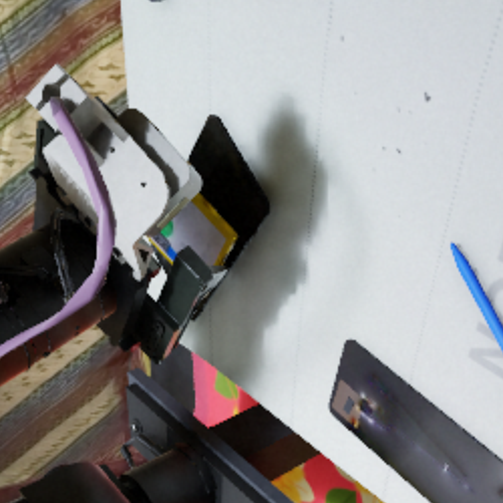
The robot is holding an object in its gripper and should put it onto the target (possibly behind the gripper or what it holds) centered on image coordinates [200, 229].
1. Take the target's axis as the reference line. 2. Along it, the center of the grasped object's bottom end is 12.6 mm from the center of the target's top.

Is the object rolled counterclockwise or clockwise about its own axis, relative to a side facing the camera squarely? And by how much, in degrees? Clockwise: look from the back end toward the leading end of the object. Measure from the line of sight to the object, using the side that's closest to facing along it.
19° counterclockwise
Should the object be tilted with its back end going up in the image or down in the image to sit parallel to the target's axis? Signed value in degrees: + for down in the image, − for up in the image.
-13
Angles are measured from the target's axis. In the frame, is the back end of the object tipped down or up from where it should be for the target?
down
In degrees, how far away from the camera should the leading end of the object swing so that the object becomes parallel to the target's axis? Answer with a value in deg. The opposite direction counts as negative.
-2
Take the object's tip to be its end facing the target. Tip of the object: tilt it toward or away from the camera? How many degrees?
Toward, 2°
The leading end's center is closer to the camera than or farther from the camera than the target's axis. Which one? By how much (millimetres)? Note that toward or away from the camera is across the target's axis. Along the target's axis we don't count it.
Unclear from this view: probably between 16.0 mm closer and 4.0 mm closer. I'd look again from closer, or from another side.
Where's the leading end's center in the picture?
(189, 232)
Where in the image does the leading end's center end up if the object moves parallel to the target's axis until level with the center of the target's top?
(204, 228)
